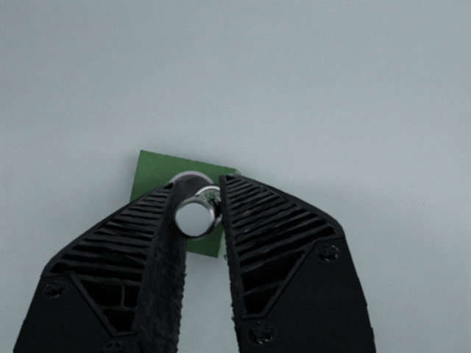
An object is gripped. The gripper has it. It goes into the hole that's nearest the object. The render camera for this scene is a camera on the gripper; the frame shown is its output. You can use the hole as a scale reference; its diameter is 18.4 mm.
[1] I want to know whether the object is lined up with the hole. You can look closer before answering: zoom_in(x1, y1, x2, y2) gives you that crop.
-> zoom_in(140, 110, 290, 260)
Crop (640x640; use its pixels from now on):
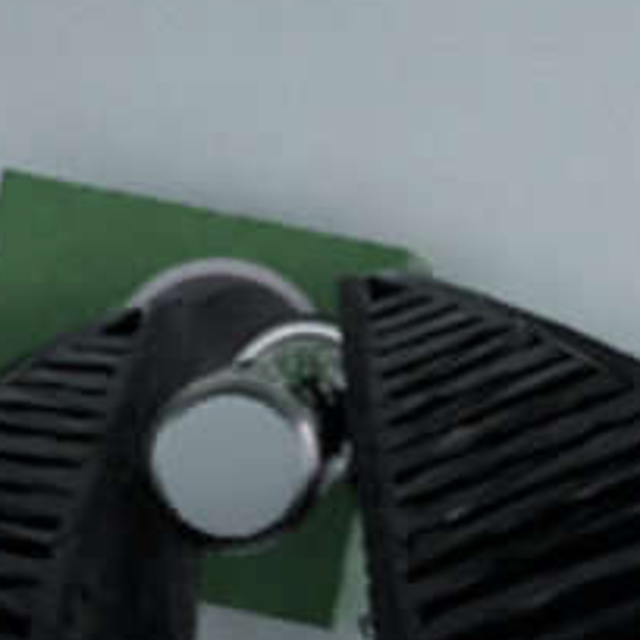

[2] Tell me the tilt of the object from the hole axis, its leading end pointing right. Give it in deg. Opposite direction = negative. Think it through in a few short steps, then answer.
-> Leading end at [308, 399]
50 mm back along its center line: [245, 454]
If it were straight, that would be at [198, 395]
The difference has a component of 45.9 px right
At about 15.92 px/mm, that's 45.9 / 15.92 = 2.9 mm
Its back end leans asin(2.9 / 50) = 3° that way, so its leading end points left
Answer: -3

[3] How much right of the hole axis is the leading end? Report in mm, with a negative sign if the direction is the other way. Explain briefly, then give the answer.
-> Leading end at [308, 399], hole at [217, 378]
Gap along the axis ≈ 2.5 mm
Pushed straight in, it lands at [312, 400]
Its miss has a component of 95.6 px right
Scale that way ≈ 11.37 px/mm
Offset = 95.6 / 11.37 = 8.4 mm
Answer: 8.4

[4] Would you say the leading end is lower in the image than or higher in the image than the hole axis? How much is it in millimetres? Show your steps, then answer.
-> Leading end at [308, 399], hole at [217, 378]
Gap along the axis ≈ 2.5 mm
Pushed straight in, it lands at [312, 400]
Its miss has a component of 21.2 px down in the image
Scale that way ≈ 11.5 px/mm
Offset = 21.2 / 11.5 = 1.8 mm
Answer: 1.8 mm lower

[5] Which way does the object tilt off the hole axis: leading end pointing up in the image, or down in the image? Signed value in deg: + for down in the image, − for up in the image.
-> -4

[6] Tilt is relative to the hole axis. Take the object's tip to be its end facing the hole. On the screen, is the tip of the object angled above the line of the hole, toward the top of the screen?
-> Yes

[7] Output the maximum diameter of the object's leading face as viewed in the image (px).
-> 175

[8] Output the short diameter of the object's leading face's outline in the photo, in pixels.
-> 173

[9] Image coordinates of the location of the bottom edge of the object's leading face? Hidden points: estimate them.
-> [309, 487]

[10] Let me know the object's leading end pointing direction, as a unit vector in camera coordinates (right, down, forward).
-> [0.03, -0.01, 1.00]
